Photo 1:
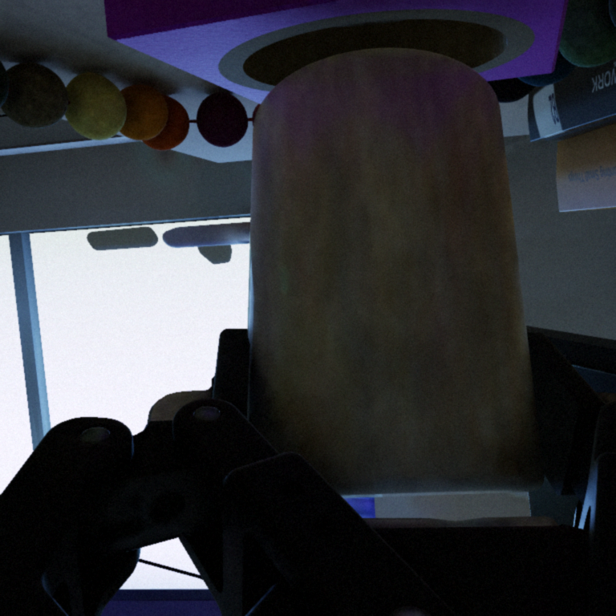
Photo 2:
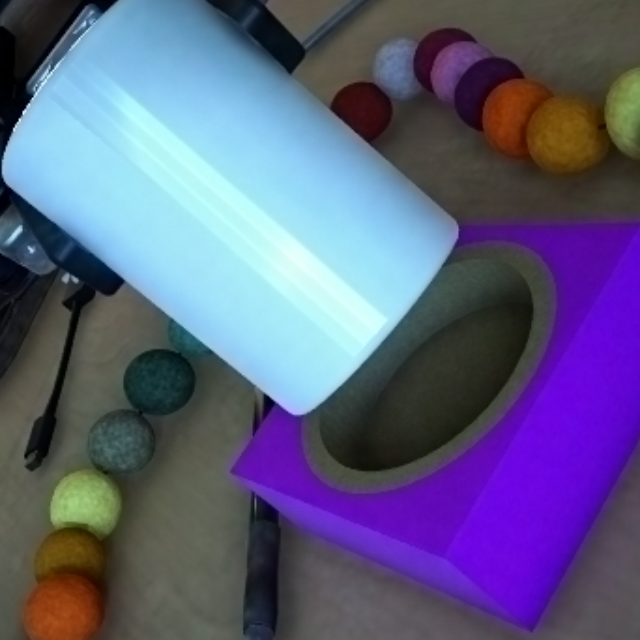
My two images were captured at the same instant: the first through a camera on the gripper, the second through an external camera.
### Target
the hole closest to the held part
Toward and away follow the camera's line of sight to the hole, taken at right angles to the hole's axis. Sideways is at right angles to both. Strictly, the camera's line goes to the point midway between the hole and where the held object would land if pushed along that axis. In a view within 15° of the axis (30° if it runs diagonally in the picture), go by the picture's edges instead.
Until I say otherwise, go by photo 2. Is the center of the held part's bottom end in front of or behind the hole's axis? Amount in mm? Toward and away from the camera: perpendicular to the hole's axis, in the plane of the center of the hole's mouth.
behind, 0.8 mm

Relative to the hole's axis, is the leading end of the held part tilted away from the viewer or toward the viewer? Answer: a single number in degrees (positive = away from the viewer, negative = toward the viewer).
-24
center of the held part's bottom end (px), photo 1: (374, 124)
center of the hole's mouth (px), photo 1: (373, 61)
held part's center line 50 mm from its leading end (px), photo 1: (384, 306)
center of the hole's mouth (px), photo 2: (419, 360)
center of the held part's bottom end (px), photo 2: (378, 323)
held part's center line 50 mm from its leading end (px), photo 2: (226, 193)
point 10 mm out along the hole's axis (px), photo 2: (395, 336)
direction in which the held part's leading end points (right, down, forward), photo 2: [0.76, 0.64, 0.08]
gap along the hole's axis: 16.2 mm
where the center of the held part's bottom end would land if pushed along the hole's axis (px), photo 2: (416, 360)
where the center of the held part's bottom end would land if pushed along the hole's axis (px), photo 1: (371, 60)

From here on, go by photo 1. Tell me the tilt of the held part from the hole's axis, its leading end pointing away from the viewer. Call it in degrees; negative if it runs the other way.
24

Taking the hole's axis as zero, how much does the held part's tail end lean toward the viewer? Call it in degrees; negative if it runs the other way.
24

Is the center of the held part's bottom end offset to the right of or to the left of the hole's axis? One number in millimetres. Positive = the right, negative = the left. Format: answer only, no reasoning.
-0.5

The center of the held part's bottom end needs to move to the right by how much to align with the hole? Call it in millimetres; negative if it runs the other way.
0.5
